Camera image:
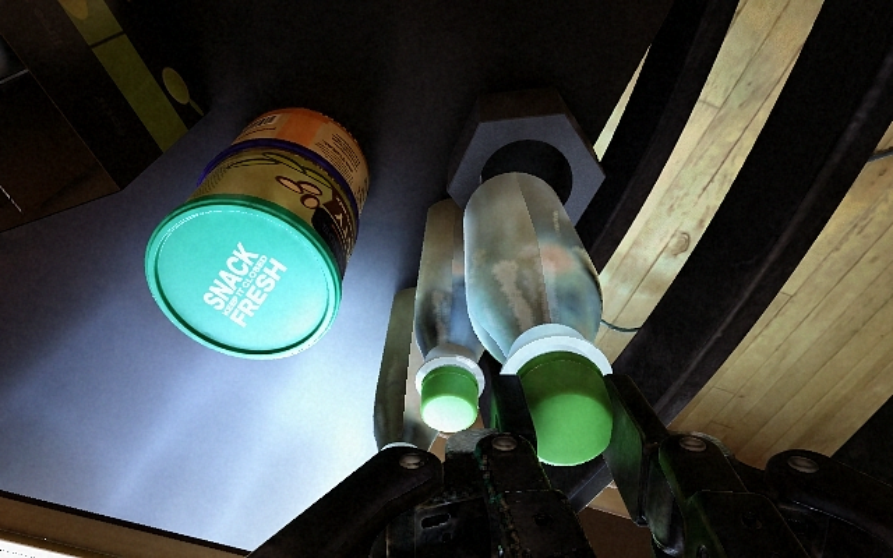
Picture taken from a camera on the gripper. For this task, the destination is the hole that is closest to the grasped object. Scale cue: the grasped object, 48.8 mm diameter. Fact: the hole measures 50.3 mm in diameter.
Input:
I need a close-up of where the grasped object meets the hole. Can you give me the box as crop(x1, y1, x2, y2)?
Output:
crop(210, 0, 730, 520)
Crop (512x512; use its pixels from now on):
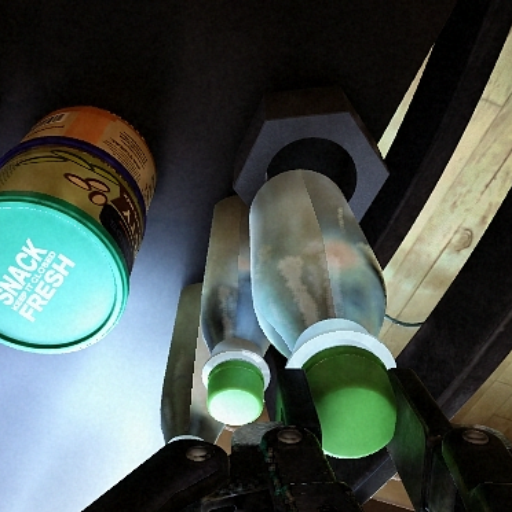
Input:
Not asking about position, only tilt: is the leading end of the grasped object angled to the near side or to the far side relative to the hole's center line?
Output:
far side
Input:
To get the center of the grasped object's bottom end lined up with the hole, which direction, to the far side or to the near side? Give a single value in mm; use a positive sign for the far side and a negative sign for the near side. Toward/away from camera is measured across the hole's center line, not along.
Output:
-0.4
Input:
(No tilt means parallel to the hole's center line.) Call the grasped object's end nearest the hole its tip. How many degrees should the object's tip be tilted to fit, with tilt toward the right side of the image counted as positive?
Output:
3°
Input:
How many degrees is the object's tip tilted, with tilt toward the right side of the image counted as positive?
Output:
-3°
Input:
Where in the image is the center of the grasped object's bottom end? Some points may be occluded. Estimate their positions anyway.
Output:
(298, 217)
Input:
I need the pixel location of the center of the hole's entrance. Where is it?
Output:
(310, 181)
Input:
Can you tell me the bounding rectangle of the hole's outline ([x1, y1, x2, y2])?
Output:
[265, 137, 357, 221]
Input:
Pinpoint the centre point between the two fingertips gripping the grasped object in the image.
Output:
(343, 401)
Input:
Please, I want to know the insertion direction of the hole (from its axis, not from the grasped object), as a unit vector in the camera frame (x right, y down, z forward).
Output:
[0.03, -0.55, 0.83]
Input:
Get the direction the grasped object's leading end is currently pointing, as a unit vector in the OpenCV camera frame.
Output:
[0.02, -0.41, 0.91]
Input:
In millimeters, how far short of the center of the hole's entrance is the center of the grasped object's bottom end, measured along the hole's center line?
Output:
38.3 mm
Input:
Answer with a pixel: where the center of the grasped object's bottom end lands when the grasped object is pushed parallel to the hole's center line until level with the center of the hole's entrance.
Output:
(294, 184)
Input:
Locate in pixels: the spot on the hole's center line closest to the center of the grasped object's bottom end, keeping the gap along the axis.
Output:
(316, 213)
